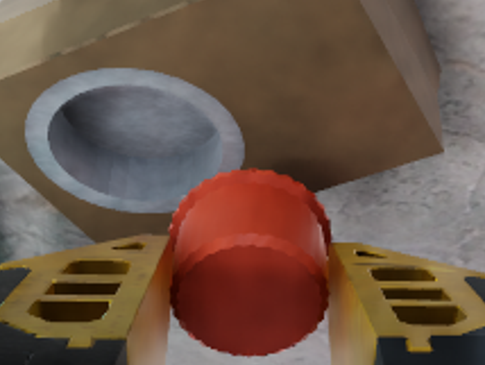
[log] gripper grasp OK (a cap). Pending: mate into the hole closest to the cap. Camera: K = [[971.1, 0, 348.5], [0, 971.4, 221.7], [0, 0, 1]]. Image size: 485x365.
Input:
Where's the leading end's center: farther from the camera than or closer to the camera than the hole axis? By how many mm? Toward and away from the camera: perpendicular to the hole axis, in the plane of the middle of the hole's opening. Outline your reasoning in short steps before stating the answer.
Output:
Leading end at (251, 237), hole at (136, 147)
Gap along the axis ≈ 17.3 mm
Pushed straight in, it lands at (253, 172)
Its miss has a component of 14.9 px farther from the camera
Scale that way ≈ 3.12 px/mm
Offset = 14.9 / 3.12 = 4.8 mm
So: farther, 4.8 mm
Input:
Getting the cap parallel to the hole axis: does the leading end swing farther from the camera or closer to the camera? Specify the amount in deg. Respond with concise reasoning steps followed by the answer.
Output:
If it were straight, the cap would be seen about 53° from end-on
It's seen about 36° from end-on
Its rear end leans 53 - 36 = 17° closer to the camera, so its leading end points farther from the camera
So: closer, 17 degrees
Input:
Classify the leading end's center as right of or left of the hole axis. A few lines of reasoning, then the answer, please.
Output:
Leading end at (251, 237), hole at (136, 147)
Gap along the axis ≈ 17.3 mm
Pushed straight in, it lands at (253, 172)
Its miss has a component of 118.7 px right
Scale that way ≈ 4.82 px/mm
Offset = 118.7 / 4.82 = 24.6 mm
So: right
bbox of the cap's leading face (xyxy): [169, 168, 331, 299]
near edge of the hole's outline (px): (137, 85)
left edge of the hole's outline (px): (47, 138)
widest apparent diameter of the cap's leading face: 162 px
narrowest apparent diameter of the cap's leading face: 131 px
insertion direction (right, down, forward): [-0.03, -0.79, 0.61]
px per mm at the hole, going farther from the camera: 3.2
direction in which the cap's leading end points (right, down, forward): [-0.07, -0.57, 0.82]
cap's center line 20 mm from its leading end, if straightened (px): (248, 321)
